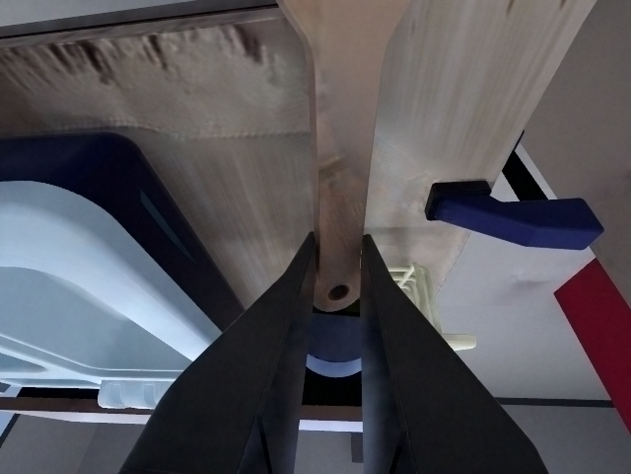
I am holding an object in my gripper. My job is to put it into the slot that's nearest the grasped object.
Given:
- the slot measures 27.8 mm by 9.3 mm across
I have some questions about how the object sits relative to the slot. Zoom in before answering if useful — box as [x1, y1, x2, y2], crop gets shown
[230, 130, 490, 390]
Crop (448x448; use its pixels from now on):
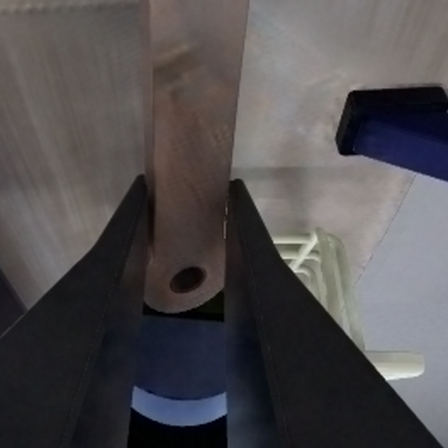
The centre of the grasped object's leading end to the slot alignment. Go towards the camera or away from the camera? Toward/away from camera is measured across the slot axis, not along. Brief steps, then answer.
Leading end at (182, 300), slot at (182, 302)
Gap along the axis ≈ 7.4 mm
Pushed straight in, it lands at (181, 312)
Its miss has a component of 9.2 px towards the camera
Scale that way ≈ 3.24 px/mm
Offset = 9.2 / 3.24 = 2.8 mm
So: Away
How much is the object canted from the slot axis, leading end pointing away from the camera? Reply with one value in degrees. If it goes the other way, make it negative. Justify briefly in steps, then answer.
If it were straight, the object would be seen about 25° from end-on
It's seen about 37° from end-on
Its back end leans 37 - 25 = 12° away from the camera, so its leading end points towards the camera
So: -12
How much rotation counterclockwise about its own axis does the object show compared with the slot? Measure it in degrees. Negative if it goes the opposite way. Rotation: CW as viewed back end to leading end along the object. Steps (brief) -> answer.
Across its leading end, its midline runs from (162, 306) to (201, 295)
Matched to the slot, that would run from (161, 299) to (203, 302)
So it's rolled about 24° counterclockwise
So: 24
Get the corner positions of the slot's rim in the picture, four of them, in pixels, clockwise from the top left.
(137, 284), (230, 292), (230, 322), (133, 314)
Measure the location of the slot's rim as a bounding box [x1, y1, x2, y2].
[133, 284, 230, 322]
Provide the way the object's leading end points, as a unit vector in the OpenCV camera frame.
[0.02, 0.78, 0.63]
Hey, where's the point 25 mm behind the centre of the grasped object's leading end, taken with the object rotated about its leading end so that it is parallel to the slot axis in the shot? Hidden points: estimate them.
(184, 254)
